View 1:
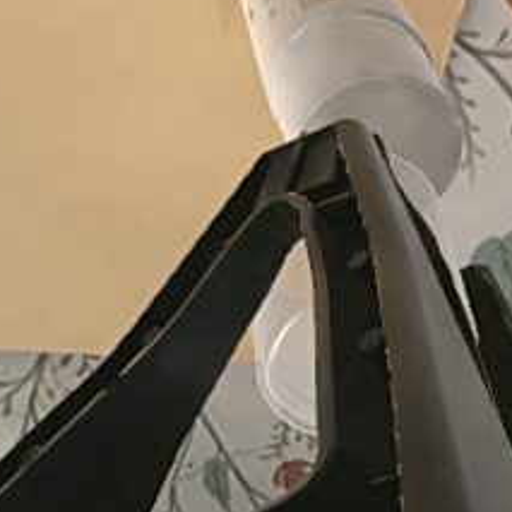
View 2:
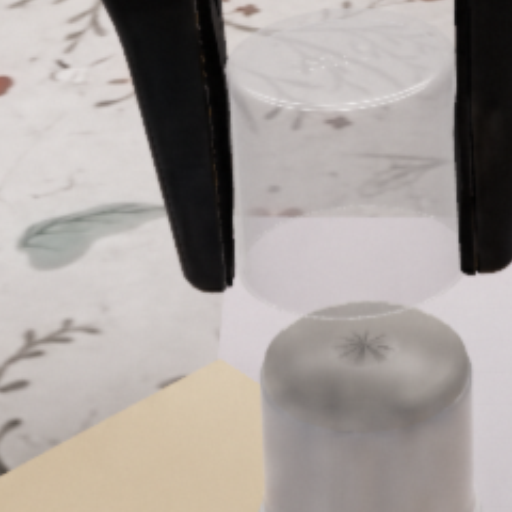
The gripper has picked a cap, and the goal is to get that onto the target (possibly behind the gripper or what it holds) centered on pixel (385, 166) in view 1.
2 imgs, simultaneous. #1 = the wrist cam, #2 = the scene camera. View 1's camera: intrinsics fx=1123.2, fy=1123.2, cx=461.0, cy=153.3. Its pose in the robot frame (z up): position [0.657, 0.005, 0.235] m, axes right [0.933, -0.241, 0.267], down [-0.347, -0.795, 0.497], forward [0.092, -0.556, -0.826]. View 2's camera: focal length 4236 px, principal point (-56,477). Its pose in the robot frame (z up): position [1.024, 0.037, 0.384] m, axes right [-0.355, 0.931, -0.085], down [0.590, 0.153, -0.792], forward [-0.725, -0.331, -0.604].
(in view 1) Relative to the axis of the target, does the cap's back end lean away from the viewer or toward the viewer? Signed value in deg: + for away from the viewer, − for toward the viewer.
3.5
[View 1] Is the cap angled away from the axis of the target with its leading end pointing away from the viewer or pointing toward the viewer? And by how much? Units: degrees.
3.5° toward
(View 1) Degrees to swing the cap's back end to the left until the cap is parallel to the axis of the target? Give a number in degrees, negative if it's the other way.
-4.5
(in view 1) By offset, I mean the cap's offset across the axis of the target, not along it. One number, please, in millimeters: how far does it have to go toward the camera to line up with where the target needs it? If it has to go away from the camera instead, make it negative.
+3.5 mm
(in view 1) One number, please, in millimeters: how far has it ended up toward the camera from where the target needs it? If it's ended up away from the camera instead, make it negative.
-3.5 mm
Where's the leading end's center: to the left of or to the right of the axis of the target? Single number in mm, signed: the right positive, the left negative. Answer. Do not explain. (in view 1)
-8.1
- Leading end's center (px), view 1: (343,228)
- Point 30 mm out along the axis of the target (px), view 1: (442,302)
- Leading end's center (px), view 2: (353,261)
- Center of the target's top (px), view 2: (364,344)
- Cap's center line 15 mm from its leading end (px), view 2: (345,141)
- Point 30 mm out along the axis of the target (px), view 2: (357,113)
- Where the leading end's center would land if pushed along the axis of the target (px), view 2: (355,298)
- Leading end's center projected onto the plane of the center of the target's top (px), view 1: (336,207)
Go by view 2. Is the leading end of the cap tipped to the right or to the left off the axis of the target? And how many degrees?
1.9° right
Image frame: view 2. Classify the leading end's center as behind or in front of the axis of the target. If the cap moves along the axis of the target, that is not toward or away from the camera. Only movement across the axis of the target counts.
Behind
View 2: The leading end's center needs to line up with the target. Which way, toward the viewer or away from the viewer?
Toward
